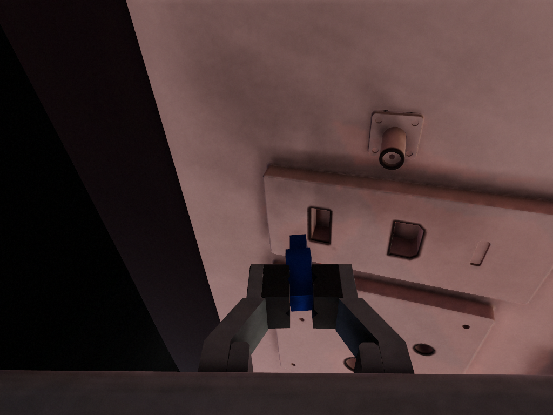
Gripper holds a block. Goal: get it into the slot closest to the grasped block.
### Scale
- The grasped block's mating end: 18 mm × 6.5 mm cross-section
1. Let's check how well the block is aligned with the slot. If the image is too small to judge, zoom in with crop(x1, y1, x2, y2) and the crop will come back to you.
crop(250, 170, 410, 330)
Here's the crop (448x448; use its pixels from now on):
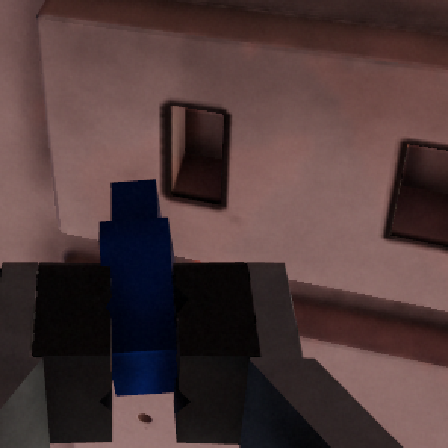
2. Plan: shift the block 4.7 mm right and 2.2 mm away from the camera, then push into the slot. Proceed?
Not yet. Tilt the block's back end 16° left and 4° away from the camera, pivoting on its leading end. Turn it 6° clockwise, as seen from its back end. Then make that move, and slide it straight in.
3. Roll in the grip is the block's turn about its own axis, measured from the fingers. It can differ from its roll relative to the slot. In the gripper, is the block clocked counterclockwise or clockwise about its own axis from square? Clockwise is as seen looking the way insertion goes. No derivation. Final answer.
counterclockwise
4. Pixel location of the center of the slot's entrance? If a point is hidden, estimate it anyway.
(195, 157)
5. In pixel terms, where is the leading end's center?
(140, 222)
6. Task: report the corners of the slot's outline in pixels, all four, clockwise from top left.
(169, 106), (224, 114), (220, 205), (170, 196)
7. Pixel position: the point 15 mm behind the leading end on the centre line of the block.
(143, 304)
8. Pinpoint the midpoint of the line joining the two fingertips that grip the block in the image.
(141, 286)
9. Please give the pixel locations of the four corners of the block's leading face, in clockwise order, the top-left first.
(110, 182), (155, 178), (168, 259), (127, 263)
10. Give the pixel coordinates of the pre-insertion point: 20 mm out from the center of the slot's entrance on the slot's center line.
(165, 249)
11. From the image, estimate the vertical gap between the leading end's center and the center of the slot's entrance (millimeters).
18.6
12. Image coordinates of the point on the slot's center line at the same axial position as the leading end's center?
(168, 242)
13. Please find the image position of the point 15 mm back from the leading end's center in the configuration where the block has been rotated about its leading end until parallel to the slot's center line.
(112, 302)
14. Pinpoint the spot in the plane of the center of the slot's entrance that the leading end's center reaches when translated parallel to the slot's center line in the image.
(170, 138)
